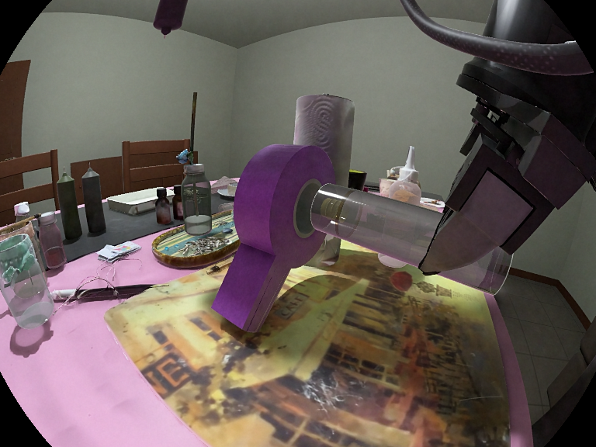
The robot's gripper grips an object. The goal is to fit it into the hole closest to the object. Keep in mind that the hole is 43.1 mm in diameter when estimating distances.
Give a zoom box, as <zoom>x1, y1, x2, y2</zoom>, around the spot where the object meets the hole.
<zoom>270, 120, 450, 300</zoom>
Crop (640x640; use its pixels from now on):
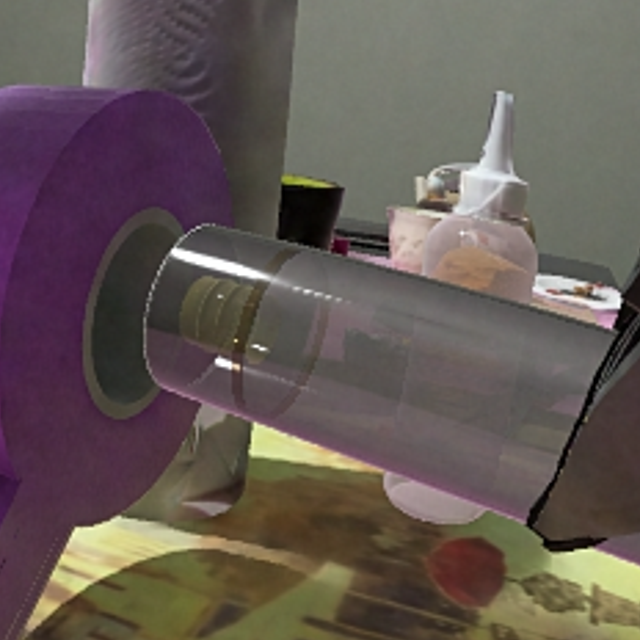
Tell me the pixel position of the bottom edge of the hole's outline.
[124, 405]
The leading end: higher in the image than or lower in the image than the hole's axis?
higher
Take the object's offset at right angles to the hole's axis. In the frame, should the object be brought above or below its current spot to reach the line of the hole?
Below
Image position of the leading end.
[196, 308]
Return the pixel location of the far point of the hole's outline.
[182, 322]
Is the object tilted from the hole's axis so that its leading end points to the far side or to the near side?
far side
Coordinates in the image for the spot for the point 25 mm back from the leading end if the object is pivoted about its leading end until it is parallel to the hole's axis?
[291, 329]
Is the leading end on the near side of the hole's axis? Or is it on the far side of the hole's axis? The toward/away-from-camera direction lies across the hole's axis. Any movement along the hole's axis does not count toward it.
far side
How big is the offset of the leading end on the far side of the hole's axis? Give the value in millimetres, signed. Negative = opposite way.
15
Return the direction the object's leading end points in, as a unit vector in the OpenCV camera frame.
[-0.75, -0.28, 0.59]
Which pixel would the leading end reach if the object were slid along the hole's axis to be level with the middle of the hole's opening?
[173, 304]
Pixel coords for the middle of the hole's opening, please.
[143, 314]
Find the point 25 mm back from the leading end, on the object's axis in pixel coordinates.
[285, 335]
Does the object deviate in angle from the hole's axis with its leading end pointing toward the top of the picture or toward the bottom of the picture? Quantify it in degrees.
4° up
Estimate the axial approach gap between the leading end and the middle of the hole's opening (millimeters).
6
